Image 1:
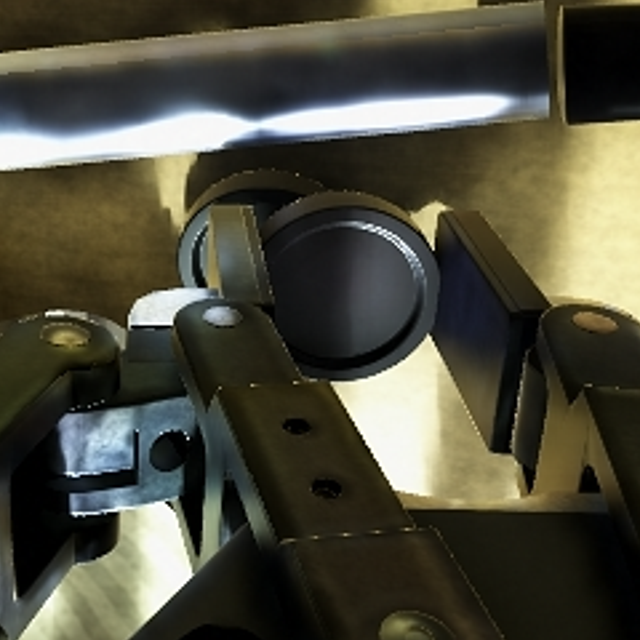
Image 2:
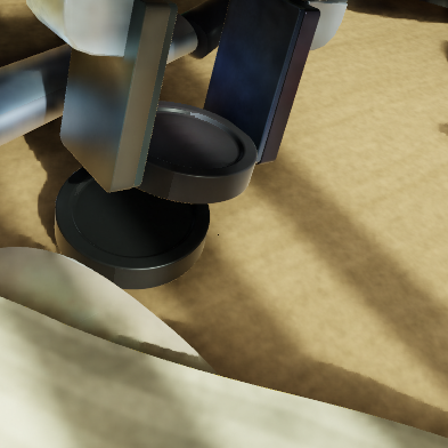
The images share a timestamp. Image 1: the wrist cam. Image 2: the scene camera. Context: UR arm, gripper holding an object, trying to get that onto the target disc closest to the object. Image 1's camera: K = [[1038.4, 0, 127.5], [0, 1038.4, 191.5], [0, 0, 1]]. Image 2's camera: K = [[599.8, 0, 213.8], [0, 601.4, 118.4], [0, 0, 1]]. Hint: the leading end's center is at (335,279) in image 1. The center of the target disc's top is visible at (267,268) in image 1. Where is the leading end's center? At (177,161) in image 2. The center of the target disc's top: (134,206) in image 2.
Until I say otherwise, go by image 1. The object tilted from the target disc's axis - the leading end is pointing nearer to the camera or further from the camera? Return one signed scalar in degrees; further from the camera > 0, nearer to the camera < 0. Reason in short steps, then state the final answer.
Leading end at (335,279)
10 mm back along its center line: (345,308)
If it were straight, that would be at (332,315)
The difference has a component of 7.2 px nearer to the camera
At about 5.17 px/mm, that's 7.2 / 5.17 = 1.4 mm
Its rear end leans asin(1.4 / 10) = 8° that way, so its leading end points further from the camera
Final answer: 8
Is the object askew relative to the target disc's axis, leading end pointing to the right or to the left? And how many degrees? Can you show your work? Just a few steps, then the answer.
Leading end at (335,279)
10 mm back along its center line: (345,308)
If it were straight, that would be at (332,315)
The difference has a component of 12.0 px to the right
At about 6.52 px/mm, that's 12.0 / 6.52 = 1.8 mm
Its rear end leans asin(1.8 / 10) = 10° that way, so its leading end points to the left
Final answer: 10° left
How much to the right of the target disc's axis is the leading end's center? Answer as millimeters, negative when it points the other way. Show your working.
Leading end at (335,279), target disc at (267,268)
Gap along the axis ≈ 5.8 mm
Pushed straight on, it lands at (336,260)
Its miss has a component of 67.9 px to the right
Scale that way ≈ 5.91 px/mm
Offset = 67.9 / 5.91 = 11.5 mm
Final answer: 11.5
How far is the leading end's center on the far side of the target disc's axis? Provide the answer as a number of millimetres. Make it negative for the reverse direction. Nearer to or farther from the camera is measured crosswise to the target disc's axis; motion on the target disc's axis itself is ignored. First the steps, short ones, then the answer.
Image 1: leading end at (335,279), target disc at (267,268)
Image 2: leading end at (177,161), target disc at (134,206)
Let g be the gap along the axis, d the offset away from image 1's camera, and s the offset to the right in image 1
s ≈ 11.5 mm
In image 1 it looks -0.1 mm out along the axis: 0.56 g + 0.83 d - 0.05 s = -0.1
In image 2 it looks 10.5 mm out along the axis: 0.69 g - 0.61 d + 0.39 s = 10.5
Solving: g = 5.8 mm, d = -3.3 mm
Final answer: -3.3
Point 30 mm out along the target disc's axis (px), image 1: (248,379)
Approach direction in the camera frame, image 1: [0.21, -0.49, 0.84]
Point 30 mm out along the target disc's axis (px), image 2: (150,89)
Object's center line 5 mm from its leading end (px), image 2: (182,141)
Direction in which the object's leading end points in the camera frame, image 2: [-0.24, 0.88, 0.41]
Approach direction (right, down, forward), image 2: [-0.17, 0.78, 0.61]
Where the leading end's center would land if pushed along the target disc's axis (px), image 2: (174,180)
